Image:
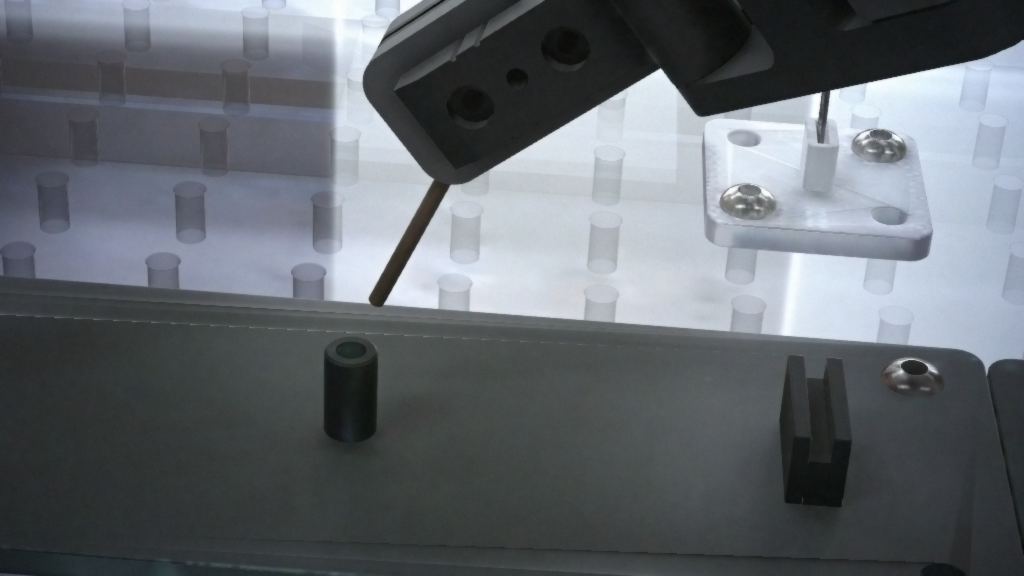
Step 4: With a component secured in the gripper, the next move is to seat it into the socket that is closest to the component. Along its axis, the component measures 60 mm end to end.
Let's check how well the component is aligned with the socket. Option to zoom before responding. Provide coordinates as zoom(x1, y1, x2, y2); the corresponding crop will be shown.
zoom(240, 170, 490, 420)
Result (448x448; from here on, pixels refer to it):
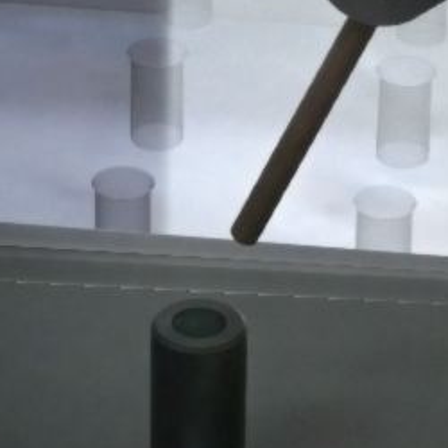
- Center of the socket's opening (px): [199, 322]
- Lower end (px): [242, 237]
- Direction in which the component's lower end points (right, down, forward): [-0.44, 0.74, 0.52]
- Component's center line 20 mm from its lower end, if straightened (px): [246, 27]

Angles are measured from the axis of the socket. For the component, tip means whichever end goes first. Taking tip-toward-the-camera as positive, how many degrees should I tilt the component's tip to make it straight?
4 degrees

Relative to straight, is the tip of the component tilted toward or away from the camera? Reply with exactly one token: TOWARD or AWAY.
AWAY

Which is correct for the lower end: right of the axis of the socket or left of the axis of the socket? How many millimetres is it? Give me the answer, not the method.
Right, 3 mm

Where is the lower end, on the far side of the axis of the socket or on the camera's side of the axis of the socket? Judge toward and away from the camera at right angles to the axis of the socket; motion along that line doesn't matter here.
Far side

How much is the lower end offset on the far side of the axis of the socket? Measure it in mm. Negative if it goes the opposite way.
7
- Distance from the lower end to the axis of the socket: 7 mm
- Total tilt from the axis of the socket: 23°
